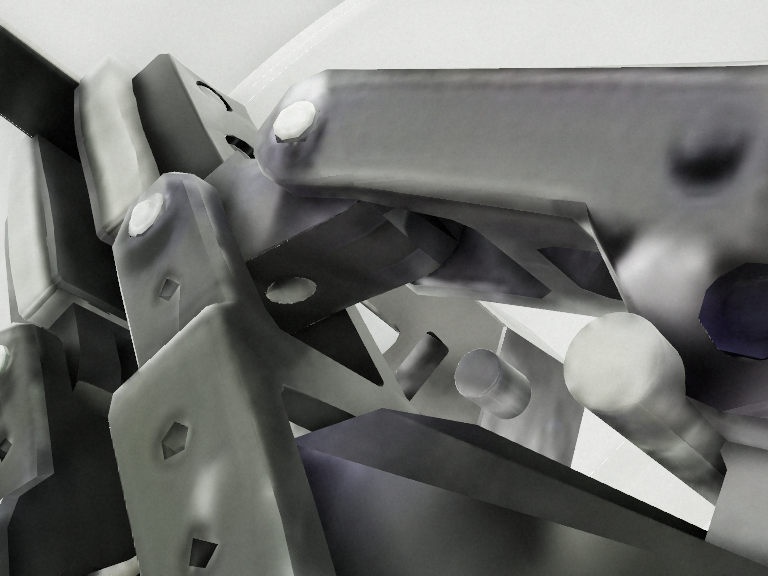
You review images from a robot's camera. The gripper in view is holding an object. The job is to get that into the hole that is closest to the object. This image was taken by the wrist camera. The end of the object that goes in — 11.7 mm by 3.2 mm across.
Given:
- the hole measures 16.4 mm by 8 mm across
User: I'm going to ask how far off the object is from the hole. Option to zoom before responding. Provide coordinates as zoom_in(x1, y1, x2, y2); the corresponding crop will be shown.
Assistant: zoom_in(330, 240, 500, 410)
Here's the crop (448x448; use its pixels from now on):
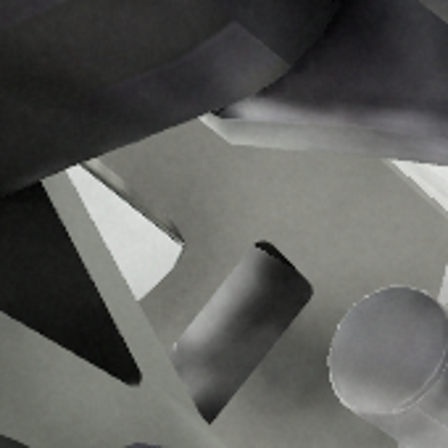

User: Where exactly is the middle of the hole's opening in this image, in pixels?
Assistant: (221, 346)

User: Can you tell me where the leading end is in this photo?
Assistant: (132, 287)

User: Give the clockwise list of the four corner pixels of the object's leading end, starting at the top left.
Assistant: (72, 323), (181, 225), (195, 250), (84, 349)

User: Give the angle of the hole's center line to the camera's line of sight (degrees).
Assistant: 44

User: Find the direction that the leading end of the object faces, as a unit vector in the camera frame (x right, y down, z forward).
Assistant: [0.61, 0.50, 0.61]

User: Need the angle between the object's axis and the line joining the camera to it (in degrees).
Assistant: 50

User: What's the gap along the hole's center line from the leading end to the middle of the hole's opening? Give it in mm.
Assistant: 6.6 mm

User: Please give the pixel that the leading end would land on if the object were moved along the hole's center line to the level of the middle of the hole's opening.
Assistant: (189, 316)

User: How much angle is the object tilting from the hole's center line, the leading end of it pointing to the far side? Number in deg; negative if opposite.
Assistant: -3

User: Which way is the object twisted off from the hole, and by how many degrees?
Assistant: Clockwise, 9°

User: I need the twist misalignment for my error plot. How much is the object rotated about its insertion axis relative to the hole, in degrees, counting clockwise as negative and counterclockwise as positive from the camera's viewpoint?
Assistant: -9°

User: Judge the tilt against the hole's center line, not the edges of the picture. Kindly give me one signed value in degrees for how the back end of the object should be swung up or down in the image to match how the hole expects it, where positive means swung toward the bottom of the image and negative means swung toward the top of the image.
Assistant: +7°

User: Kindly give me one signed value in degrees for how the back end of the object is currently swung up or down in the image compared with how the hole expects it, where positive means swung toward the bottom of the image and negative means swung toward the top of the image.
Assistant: -7°

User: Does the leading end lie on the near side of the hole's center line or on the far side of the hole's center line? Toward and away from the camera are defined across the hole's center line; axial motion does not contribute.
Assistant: far side

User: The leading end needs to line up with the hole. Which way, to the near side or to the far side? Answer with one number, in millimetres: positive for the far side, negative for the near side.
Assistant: -4.5

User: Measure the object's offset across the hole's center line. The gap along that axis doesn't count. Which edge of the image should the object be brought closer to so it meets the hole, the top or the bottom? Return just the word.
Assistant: bottom

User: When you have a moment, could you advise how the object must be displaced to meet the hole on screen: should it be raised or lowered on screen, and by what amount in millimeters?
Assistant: Lowered, 0.9 mm
